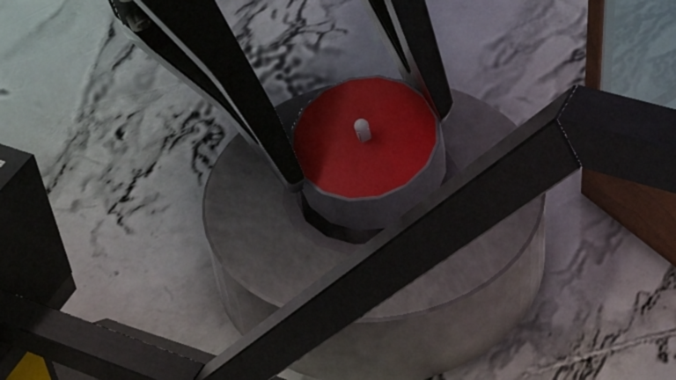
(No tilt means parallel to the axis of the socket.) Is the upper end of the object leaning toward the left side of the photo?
Yes
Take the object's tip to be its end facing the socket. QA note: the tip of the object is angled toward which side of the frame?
Right
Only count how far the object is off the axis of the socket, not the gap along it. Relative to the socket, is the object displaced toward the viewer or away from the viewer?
Away from the viewer
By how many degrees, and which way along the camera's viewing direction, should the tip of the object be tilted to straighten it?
12° toward the camera
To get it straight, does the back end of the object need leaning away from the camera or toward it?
Away from the camera
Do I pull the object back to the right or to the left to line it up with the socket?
left
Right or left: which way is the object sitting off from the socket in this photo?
right
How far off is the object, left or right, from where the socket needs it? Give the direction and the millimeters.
0.6 mm right
